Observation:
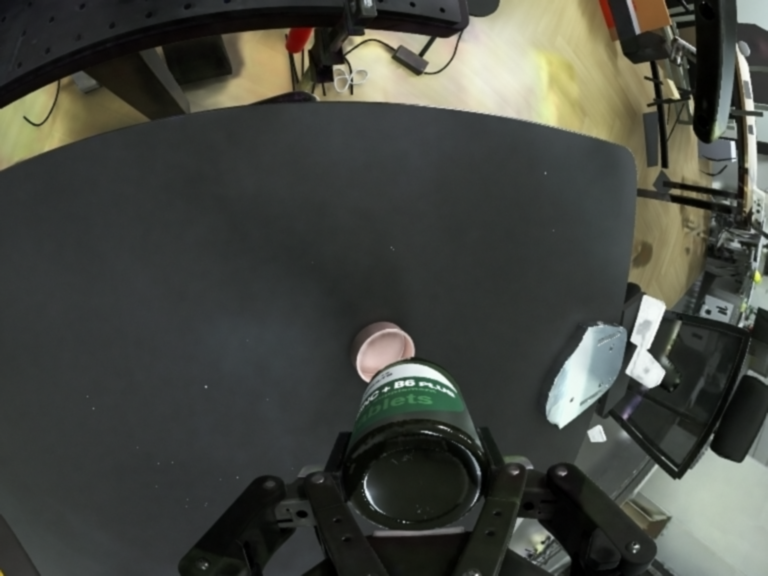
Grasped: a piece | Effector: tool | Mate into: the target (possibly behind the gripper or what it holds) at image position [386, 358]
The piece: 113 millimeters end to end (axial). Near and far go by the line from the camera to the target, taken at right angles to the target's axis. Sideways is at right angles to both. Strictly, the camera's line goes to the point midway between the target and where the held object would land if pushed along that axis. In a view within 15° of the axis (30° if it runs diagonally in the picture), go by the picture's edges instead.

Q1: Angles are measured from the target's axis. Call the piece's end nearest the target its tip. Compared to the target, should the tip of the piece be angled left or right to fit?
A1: Left.

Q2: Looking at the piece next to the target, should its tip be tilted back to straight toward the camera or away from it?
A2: Its tip should be tilted back toward the camera.
